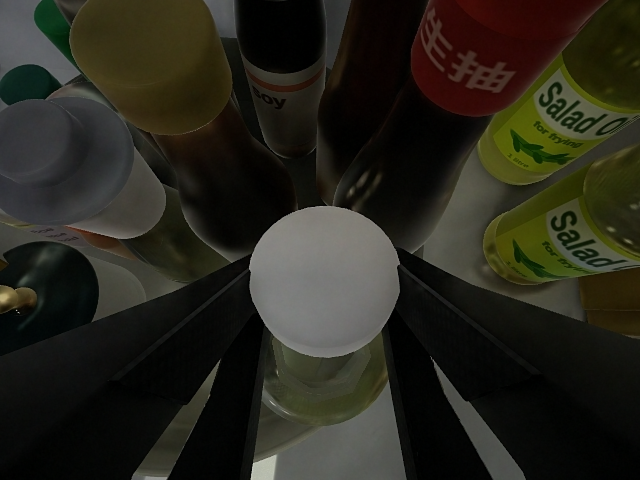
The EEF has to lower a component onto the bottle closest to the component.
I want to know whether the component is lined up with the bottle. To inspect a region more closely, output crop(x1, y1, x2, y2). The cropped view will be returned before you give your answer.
crop(140, 90, 520, 470)
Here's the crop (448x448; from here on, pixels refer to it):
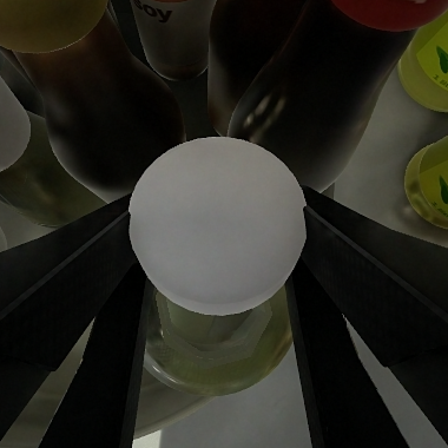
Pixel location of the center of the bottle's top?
[213, 305]
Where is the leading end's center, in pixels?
[217, 233]
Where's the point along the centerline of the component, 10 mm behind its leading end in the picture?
[217, 211]
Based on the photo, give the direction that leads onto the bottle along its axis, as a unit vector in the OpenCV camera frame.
[-0.02, 0.26, 0.97]
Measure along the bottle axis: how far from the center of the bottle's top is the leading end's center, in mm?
Unclear when looking along the axis: roughly 11 to 22 mm. A look from the side would settle it.
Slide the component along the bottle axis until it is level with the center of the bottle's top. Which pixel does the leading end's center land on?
[216, 239]
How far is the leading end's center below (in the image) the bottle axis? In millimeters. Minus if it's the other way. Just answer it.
-14.3
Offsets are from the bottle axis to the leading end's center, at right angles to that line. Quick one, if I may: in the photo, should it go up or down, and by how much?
Down, 14.3 mm
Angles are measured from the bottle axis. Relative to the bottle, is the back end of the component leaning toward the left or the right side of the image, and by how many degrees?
Toward the left side, 2 degrees
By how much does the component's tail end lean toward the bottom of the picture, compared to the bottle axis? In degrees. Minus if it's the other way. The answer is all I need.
-16
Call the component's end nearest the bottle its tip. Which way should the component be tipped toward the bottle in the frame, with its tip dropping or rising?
rising
